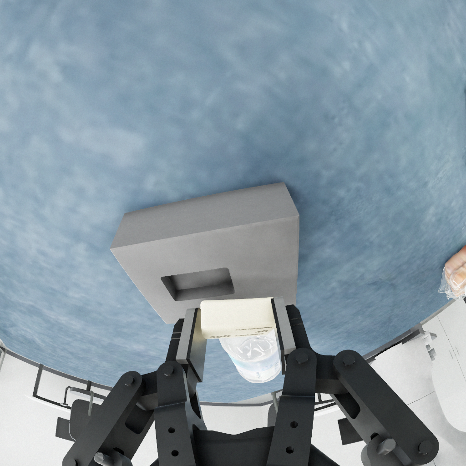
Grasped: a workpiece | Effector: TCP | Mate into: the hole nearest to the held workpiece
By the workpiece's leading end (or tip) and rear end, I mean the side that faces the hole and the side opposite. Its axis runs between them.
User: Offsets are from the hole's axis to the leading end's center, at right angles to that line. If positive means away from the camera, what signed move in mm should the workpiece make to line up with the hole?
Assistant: +2.8 mm
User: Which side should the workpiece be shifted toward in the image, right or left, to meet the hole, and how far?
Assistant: Left, 21.5 mm
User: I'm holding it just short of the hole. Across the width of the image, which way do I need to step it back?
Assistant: To the left.
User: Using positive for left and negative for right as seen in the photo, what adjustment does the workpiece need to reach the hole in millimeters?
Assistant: +21.5 mm
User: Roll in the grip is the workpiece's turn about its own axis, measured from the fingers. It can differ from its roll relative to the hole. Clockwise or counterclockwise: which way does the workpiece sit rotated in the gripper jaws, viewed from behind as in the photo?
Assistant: Clockwise
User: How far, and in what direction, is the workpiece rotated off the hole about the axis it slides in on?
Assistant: 14.8 degrees clockwise
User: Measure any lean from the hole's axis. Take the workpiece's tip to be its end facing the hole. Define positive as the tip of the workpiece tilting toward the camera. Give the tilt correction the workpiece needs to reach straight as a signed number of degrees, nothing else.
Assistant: -12.4
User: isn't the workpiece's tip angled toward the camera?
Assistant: yes
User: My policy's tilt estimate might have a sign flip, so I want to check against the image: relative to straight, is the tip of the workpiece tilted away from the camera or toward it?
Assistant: The tip is tilted toward the camera.
